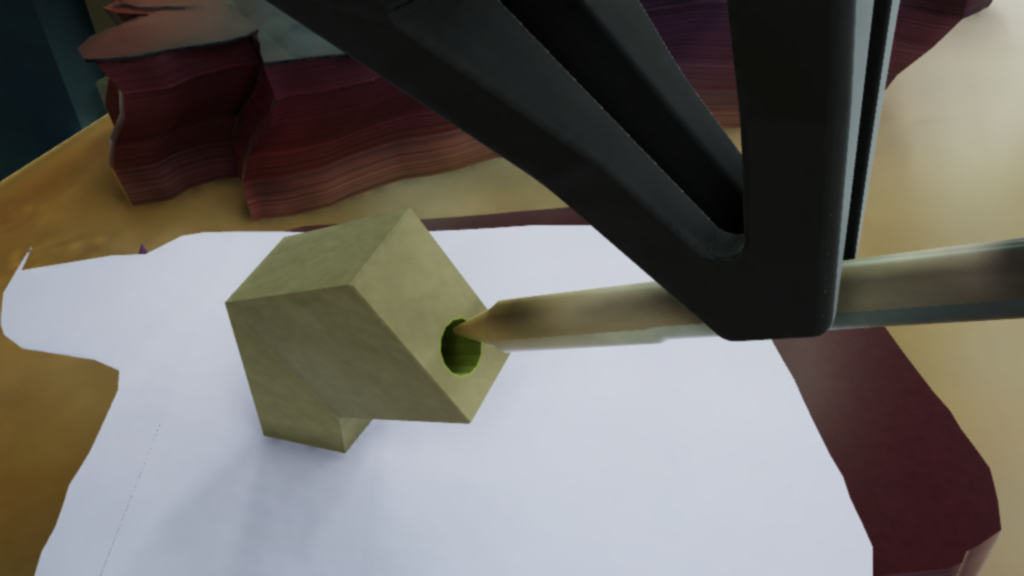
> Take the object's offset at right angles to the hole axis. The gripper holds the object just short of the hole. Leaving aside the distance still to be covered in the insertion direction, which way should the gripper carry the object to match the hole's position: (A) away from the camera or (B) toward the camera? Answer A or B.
A
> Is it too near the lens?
Yes
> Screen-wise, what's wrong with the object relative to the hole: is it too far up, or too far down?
It's too far up on the screen.
